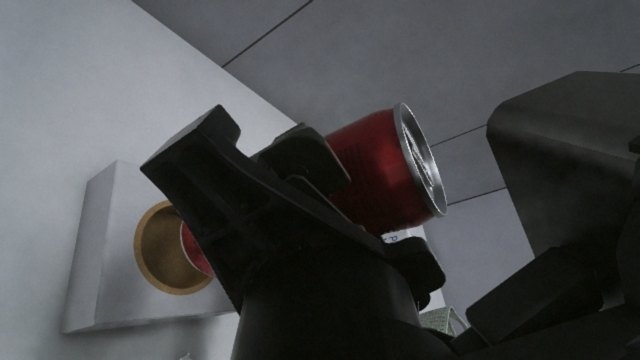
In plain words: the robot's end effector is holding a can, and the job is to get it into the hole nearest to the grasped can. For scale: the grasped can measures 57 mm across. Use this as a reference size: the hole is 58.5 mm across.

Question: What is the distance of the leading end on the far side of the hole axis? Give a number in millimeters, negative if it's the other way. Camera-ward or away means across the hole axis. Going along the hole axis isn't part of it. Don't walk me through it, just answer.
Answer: 6.1

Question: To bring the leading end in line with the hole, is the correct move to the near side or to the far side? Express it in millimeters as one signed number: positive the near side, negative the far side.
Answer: 6.1

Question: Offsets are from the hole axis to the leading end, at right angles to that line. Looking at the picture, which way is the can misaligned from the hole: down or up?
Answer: Down
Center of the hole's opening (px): [184, 244]
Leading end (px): [212, 237]
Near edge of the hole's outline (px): [143, 260]
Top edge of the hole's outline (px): [169, 205]
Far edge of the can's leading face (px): [237, 227]
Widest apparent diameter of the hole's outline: 85 px
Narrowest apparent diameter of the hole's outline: 77 px
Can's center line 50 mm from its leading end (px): [267, 217]
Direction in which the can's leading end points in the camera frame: [-0.82, 0.33, 0.46]
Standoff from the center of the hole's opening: 22.2 mm
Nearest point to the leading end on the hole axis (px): [204, 236]
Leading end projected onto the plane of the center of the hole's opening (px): [192, 245]
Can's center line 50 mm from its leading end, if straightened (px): [266, 216]
